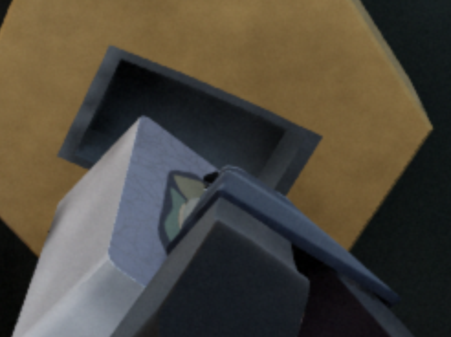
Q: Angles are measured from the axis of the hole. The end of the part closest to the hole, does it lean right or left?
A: It leans right.
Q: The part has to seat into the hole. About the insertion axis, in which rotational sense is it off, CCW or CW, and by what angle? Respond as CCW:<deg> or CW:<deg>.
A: CW:15
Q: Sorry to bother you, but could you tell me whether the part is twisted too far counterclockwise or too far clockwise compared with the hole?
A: Clockwise
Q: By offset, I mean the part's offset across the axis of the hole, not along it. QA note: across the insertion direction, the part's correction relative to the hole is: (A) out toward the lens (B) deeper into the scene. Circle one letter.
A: B
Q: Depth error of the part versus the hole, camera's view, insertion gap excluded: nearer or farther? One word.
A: nearer
